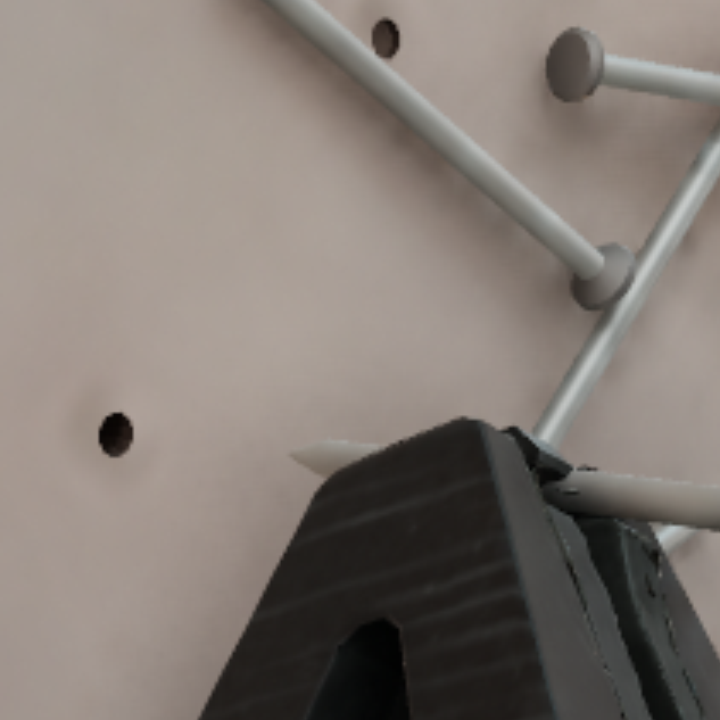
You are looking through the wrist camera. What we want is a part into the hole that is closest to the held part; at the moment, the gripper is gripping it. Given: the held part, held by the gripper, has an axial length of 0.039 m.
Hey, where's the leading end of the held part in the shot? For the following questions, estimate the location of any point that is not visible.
(291, 453)
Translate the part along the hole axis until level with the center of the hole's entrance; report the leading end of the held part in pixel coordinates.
(203, 443)
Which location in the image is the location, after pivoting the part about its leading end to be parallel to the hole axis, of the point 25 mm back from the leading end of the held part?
(662, 497)
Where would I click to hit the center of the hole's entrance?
(116, 434)
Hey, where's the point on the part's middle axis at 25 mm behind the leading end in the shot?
(632, 497)
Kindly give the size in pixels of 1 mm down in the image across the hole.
18.5
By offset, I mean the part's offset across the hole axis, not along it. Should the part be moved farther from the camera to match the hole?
No
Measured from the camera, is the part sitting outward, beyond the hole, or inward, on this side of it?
Outward
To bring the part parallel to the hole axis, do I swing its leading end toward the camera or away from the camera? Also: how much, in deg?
toward, 5 degrees
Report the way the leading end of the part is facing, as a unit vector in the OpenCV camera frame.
[-0.62, -0.02, 0.79]
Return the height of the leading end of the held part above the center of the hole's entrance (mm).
7.1 mm
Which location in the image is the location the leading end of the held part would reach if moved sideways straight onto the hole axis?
(203, 445)
